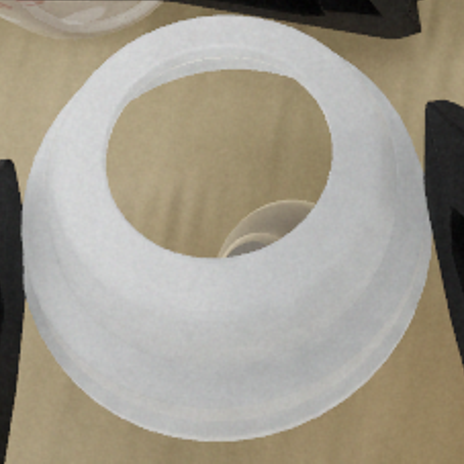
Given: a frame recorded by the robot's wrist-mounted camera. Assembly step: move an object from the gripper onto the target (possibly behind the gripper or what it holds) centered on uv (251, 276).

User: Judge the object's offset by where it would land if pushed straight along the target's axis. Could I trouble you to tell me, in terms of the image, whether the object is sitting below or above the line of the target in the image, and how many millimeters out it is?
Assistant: Above, 6 mm
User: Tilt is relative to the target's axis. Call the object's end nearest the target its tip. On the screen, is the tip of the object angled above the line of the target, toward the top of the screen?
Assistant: No
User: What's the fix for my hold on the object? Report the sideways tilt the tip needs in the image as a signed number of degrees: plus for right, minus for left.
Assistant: 12.1°
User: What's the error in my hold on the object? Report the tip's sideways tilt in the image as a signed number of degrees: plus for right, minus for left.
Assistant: -12.1°
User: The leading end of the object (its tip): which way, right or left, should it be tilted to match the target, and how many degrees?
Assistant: Right, 12.1°
